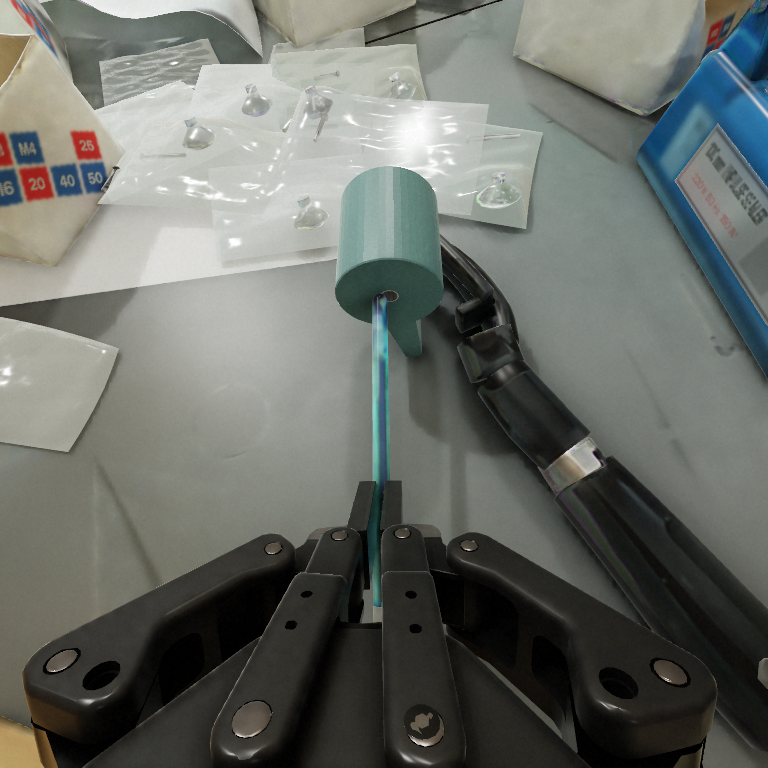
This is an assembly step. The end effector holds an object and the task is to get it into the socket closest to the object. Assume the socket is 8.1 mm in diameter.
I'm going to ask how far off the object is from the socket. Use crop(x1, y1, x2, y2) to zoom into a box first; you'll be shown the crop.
crop(320, 250, 420, 350)
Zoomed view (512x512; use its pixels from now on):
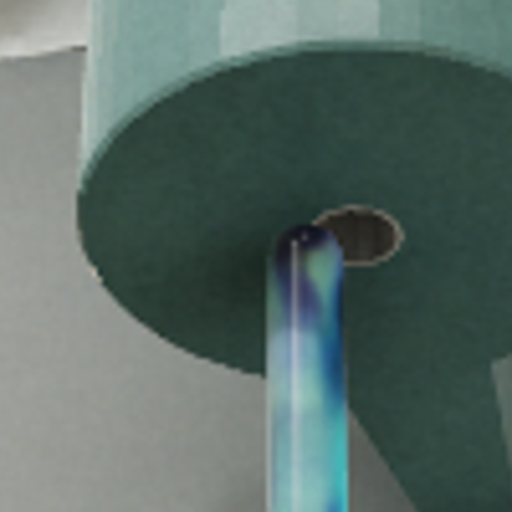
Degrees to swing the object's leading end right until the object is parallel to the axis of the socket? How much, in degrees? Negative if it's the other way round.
0.8
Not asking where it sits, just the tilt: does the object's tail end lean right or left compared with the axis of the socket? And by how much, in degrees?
0.8° right
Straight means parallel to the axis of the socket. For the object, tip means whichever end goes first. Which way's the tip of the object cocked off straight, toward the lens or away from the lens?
Toward
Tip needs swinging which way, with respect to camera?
Away from the camera.
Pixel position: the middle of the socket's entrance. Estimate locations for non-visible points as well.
(354, 237)
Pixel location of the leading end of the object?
(305, 239)
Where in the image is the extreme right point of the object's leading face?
(341, 239)
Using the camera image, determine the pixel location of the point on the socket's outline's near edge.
(354, 210)
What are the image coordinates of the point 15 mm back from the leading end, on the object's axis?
(306, 381)
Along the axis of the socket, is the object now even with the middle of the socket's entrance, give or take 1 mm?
Yes
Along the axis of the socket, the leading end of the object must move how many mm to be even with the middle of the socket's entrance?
0 mm
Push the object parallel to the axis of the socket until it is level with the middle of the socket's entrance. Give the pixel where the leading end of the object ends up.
(305, 237)
